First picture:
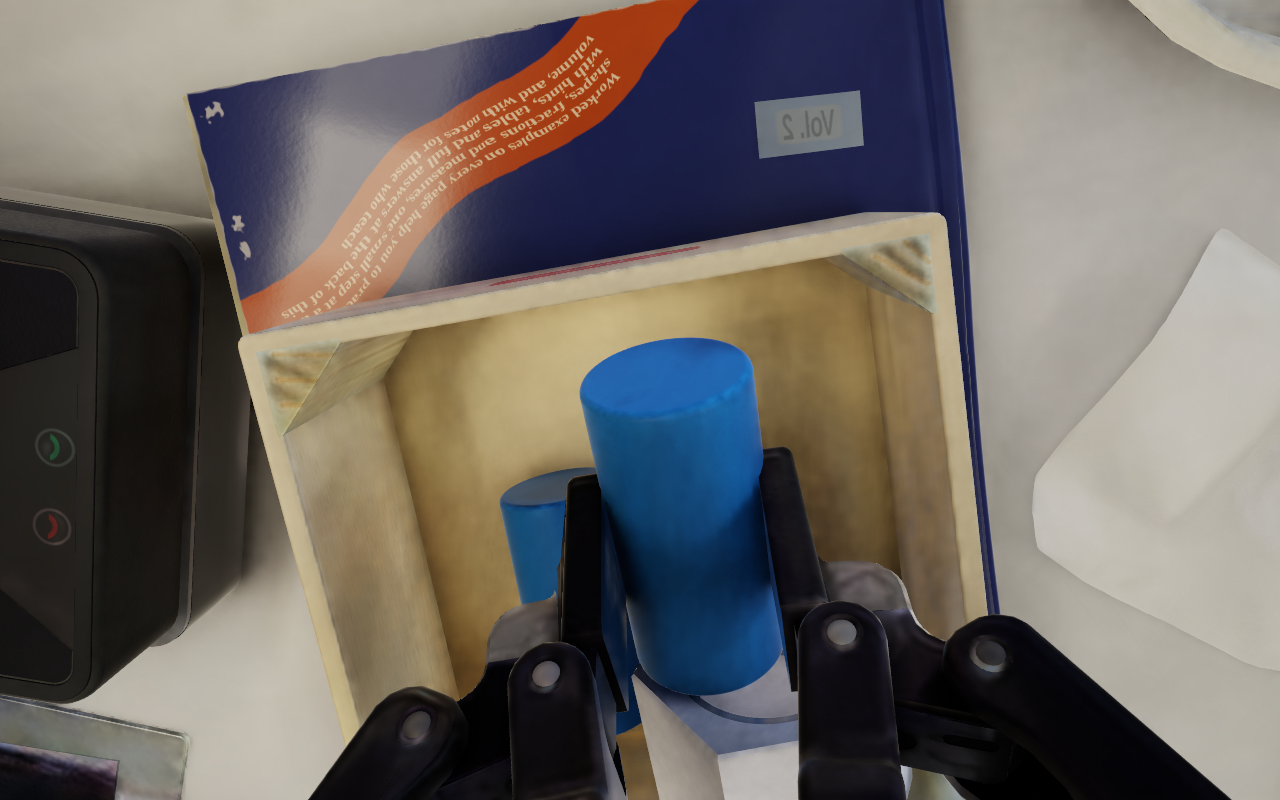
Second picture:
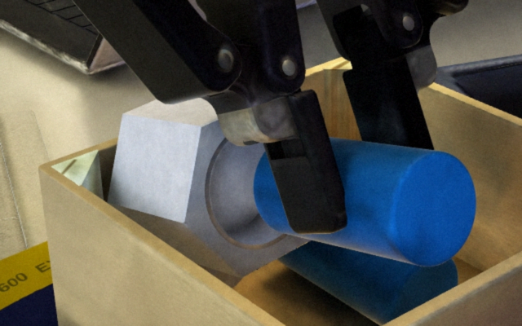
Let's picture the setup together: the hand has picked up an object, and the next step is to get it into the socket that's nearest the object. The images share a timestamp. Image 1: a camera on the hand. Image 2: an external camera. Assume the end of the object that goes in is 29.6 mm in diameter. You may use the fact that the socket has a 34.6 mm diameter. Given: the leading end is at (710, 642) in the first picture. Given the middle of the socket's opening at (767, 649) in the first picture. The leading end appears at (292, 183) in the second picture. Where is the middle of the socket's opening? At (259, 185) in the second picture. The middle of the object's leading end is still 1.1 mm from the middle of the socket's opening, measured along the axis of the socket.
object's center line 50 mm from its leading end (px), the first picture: (673, 424)
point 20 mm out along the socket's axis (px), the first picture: (756, 567)
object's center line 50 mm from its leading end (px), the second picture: (409, 205)
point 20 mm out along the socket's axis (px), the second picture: (302, 194)
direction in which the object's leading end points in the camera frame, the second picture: [-0.58, -0.10, 0.81]
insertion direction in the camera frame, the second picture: [-0.59, -0.11, 0.80]
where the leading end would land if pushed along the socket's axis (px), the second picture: (290, 182)
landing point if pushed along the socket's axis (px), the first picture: (711, 646)
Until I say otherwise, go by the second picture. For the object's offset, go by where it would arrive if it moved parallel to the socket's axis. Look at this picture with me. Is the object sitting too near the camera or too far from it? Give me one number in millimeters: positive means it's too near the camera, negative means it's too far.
-11.0 mm
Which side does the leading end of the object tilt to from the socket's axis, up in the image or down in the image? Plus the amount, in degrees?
down, 1°
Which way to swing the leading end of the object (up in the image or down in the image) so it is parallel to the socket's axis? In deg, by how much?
up, 1°
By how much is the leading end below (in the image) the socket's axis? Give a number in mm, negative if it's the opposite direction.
-2.5
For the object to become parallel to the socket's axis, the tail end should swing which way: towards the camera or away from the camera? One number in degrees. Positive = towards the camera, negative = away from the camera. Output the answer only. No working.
0
